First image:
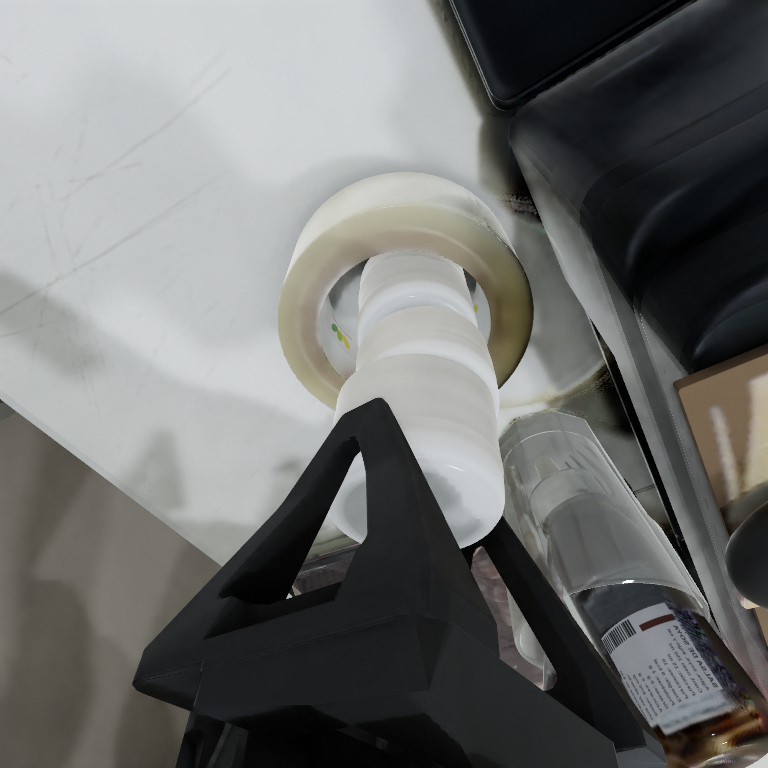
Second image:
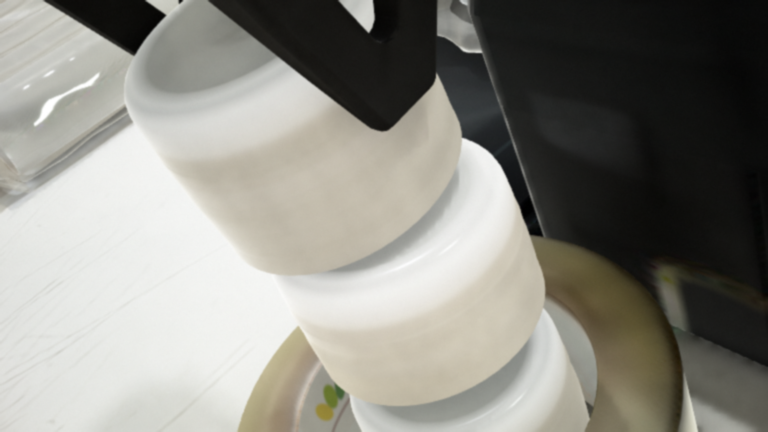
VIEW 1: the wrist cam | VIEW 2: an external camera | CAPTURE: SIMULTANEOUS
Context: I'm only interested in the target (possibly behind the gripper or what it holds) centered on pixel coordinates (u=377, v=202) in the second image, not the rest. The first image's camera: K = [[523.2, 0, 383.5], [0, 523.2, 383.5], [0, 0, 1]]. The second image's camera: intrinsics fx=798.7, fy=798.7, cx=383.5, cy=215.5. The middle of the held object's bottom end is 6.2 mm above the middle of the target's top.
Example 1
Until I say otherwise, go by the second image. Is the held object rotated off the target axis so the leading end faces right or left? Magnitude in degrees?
Right, 4 degrees

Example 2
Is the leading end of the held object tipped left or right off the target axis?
Right

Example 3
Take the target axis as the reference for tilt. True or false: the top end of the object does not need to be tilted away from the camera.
False

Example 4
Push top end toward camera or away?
away

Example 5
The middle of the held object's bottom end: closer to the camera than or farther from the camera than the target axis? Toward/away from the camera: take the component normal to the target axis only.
Farther

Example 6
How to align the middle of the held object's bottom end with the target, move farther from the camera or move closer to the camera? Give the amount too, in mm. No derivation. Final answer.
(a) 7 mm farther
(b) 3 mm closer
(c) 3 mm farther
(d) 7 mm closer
d

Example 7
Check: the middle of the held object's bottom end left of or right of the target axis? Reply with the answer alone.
Left

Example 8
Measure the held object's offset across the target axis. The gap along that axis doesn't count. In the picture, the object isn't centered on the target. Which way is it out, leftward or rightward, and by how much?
Leftward, 4 mm
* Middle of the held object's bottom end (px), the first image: x=415, y=413
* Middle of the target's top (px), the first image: x=427, y=415
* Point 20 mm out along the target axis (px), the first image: x=432, y=455
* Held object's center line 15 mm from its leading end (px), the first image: x=414, y=447
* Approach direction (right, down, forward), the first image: [0.00, -0.60, 0.80]
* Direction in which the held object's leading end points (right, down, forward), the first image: [0.06, -0.69, 0.72]
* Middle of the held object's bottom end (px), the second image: x=339, y=173
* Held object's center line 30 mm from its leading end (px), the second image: x=269, y=59
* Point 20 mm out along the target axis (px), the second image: x=339, y=123
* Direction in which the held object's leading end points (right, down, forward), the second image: [0.39, 0.66, 0.64]
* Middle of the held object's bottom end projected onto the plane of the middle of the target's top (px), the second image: x=351, y=196
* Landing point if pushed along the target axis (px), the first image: x=414, y=401
